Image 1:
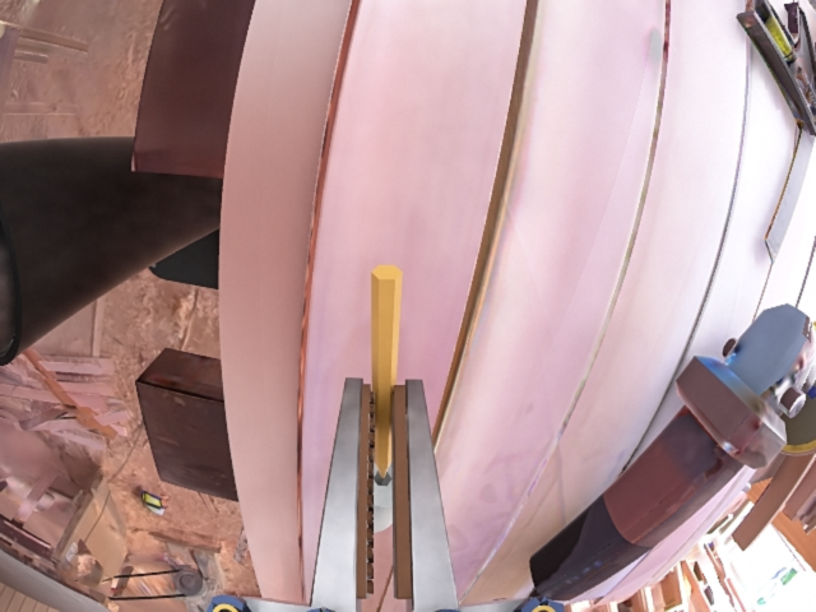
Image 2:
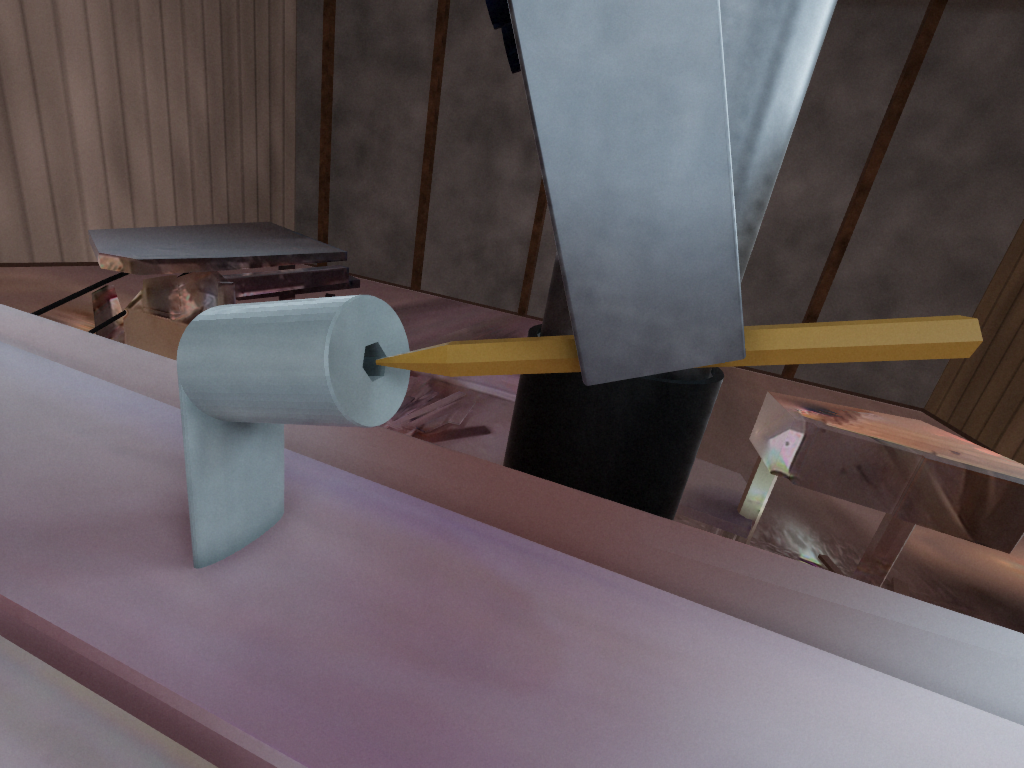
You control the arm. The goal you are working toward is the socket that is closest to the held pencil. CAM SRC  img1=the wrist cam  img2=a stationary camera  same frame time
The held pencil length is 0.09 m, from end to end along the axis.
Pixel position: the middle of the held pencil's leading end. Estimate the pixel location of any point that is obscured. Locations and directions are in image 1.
[382, 477]

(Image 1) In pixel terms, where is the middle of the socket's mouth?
[382, 478]

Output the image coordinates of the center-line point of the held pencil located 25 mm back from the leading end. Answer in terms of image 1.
[382, 444]

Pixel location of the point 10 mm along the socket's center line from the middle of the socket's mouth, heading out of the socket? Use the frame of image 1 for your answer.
[386, 466]

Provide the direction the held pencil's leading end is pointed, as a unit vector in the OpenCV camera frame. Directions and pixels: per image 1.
[-0.06, 0.80, 0.60]

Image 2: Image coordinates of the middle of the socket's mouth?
[375, 361]

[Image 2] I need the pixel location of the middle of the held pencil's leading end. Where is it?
[376, 362]

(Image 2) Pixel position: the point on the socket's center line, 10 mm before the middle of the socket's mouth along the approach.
[424, 360]

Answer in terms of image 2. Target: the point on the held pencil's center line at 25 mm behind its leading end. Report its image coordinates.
[514, 356]

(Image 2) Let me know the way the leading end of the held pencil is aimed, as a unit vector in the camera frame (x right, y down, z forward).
[-0.98, 0.03, 0.18]

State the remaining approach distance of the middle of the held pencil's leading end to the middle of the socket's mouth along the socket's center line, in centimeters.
0.04 cm

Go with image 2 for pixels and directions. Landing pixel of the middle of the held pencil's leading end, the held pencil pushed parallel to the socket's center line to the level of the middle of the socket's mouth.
[374, 362]

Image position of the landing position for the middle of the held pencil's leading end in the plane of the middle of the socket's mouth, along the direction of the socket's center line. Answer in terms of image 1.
[382, 478]

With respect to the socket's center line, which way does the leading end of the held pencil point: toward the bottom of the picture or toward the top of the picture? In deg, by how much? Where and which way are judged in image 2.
Down, 1.6°

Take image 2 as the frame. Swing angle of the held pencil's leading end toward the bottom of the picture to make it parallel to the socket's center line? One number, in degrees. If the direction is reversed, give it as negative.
-1.6

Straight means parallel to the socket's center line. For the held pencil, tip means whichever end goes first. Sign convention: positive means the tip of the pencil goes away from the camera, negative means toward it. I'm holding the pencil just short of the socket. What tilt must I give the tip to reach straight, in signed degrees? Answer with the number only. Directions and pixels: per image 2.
9.0

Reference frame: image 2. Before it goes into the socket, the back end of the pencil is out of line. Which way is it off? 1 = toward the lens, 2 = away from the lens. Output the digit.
2
